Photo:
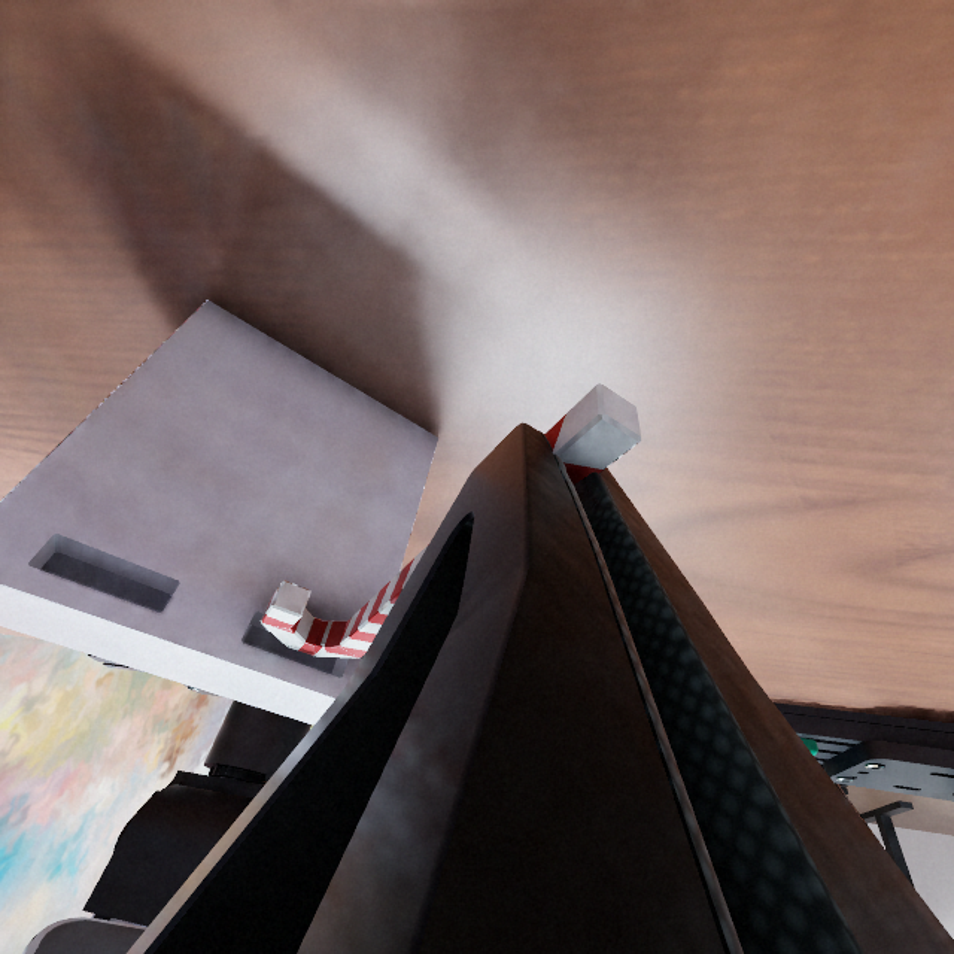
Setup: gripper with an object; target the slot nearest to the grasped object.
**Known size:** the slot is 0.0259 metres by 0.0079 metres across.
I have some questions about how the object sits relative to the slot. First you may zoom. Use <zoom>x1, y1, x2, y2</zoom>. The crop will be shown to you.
<zoom>190, 350, 580, 740</zoom>
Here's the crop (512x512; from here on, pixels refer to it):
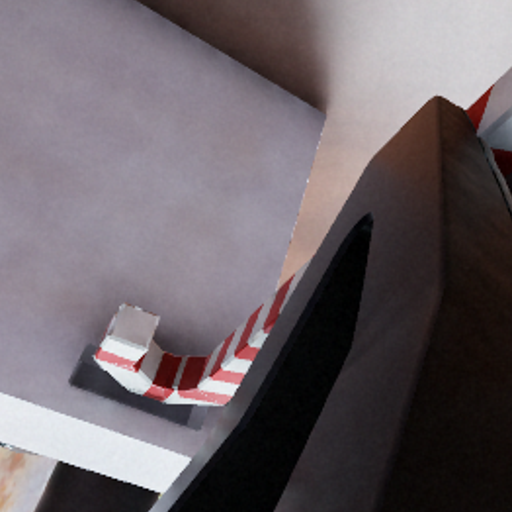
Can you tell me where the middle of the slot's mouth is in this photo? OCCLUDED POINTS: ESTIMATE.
(144, 388)
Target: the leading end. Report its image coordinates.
(153, 380)
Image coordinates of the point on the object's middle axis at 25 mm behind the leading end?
(198, 332)
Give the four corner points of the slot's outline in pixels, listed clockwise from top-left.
(87, 342), (213, 391), (200, 432), (67, 383)
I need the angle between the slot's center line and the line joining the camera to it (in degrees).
21
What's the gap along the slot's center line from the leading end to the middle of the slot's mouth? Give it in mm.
1.0 mm
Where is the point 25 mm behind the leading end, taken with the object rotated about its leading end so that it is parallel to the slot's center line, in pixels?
(204, 341)
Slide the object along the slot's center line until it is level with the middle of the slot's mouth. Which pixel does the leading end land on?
(151, 381)
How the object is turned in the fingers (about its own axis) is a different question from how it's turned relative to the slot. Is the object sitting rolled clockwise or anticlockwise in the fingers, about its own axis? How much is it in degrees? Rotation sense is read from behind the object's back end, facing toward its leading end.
1 degree anticlockwise
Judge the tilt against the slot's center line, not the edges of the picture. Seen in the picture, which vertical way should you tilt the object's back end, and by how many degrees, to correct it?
Down, 3°
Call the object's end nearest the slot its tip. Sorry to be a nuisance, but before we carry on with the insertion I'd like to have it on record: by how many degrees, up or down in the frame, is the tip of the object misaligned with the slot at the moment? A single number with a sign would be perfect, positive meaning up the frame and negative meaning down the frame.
-3°
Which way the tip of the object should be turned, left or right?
It should be turned to the left.
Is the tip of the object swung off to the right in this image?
Yes.
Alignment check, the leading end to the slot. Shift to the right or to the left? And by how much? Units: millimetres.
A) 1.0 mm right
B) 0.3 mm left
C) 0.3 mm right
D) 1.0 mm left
D
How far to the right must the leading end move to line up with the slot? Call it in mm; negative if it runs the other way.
-1.0
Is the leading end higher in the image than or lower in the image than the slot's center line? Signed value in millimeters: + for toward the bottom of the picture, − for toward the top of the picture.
-1.3
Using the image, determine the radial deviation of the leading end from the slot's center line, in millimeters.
1.7
